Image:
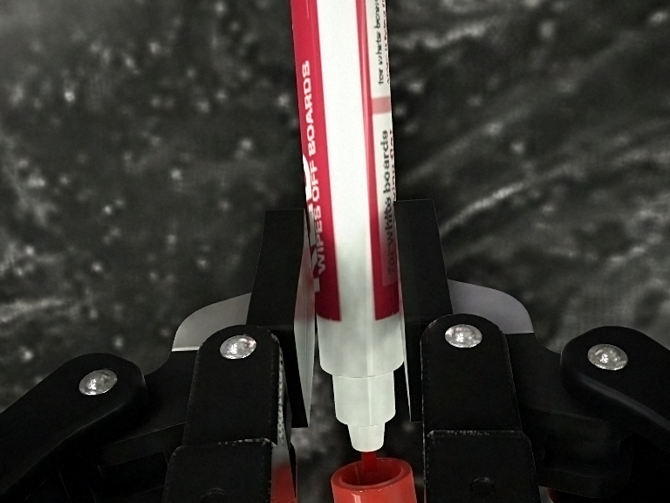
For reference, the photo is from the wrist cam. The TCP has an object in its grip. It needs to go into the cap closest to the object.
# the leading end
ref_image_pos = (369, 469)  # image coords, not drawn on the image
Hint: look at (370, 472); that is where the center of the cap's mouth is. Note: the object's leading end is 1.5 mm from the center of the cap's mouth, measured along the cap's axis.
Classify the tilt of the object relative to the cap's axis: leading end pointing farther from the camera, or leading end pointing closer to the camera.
Farther
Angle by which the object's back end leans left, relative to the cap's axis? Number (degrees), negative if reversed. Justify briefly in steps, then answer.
Leading end at (369, 469)
50 mm back along its center line: (353, 232)
If it were straight, that would be at (331, 230)
The difference has a component of 21.1 px right
At about 5.08 px/mm, that's 21.1 / 5.08 = 4.2 mm
Its back end leans asin(4.2 / 50) = 5° that way, so its leading end points left
So: -5
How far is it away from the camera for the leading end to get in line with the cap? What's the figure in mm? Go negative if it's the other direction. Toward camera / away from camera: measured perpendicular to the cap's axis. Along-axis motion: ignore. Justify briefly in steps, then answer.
Leading end at (369, 469), cap at (370, 472)
Gap along the axis ≈ 1.5 mm
Pushed straight in, it lands at (370, 475)
Its miss has a component of 3.0 px closer to the camera
Scale that way ≈ 1.83 px/mm
Offset = 3.0 / 1.83 = 1.6 mm
So: +1.6
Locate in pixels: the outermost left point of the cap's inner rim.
(340, 477)
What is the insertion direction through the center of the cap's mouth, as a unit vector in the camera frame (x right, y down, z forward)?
[0.16, 0.98, 0.10]
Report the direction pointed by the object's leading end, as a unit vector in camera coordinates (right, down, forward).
[0.07, 0.97, 0.22]
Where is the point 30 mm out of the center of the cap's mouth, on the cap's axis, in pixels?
(348, 333)
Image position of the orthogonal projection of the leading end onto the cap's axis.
(369, 466)
